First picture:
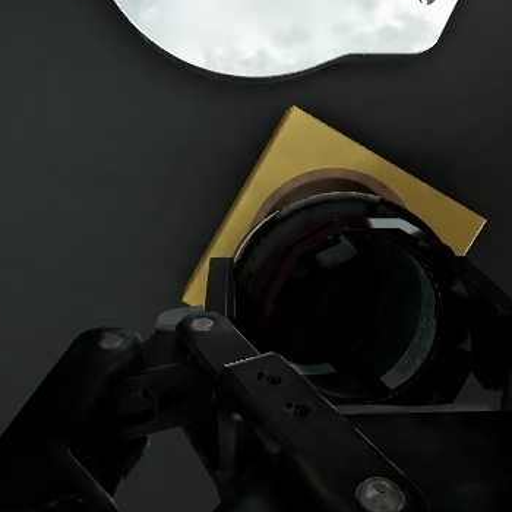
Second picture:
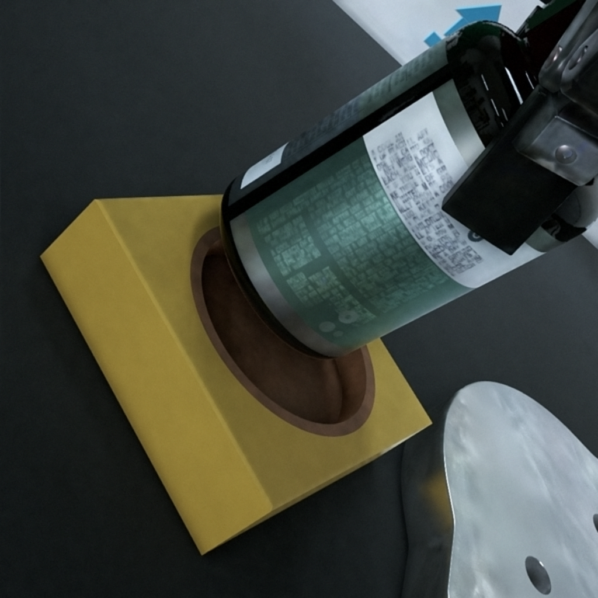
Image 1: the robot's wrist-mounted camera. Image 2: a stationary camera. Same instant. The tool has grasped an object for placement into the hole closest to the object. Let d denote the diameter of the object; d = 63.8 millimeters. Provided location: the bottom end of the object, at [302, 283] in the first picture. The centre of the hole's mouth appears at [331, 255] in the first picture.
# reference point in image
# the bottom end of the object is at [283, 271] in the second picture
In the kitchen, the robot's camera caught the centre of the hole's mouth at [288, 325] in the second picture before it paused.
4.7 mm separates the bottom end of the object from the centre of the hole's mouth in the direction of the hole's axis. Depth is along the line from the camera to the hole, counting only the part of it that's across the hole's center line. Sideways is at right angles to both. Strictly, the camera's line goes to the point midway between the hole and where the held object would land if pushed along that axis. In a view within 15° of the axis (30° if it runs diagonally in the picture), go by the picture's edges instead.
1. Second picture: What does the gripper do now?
Swing the object's tail end 8° up in the image and 2° toward the camera, pivoting on its leading end. Shift the object 14 mm down in the image and 10 mm toward the camera. Then push it straight in.
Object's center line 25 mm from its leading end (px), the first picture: [311, 289]
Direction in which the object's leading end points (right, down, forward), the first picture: [-0.01, 0.01, 1.00]
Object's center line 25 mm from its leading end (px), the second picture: [347, 233]
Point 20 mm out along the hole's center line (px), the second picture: [334, 289]
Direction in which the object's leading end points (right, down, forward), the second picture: [-0.77, 0.43, 0.47]
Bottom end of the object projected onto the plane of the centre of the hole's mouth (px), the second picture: [273, 279]
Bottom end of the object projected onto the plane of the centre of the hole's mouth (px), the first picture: [300, 281]

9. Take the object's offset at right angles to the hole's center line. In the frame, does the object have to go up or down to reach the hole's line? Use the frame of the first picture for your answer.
It has to go up in the frame.

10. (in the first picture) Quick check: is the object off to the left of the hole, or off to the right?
It's off to the left.

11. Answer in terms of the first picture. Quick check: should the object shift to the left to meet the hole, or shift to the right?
It should shift to the right.
